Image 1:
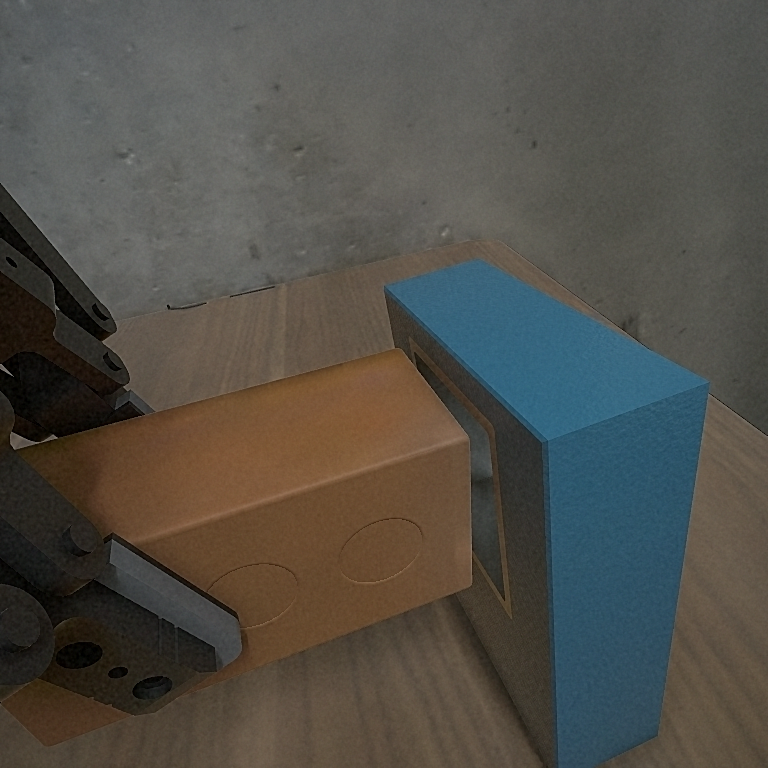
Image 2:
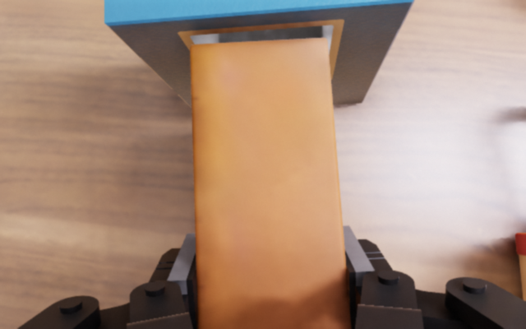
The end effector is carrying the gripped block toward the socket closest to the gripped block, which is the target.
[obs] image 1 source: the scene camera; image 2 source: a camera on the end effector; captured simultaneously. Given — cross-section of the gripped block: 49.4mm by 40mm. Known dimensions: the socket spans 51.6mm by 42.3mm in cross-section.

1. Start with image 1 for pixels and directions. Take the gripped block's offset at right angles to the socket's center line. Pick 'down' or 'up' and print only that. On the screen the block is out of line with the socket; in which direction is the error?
up
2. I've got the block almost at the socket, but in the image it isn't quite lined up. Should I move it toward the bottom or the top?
bottom
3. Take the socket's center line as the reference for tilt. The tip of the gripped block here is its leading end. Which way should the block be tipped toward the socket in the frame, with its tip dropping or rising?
rising
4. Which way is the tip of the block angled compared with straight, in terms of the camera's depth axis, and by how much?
Away from the camera, 2.6°
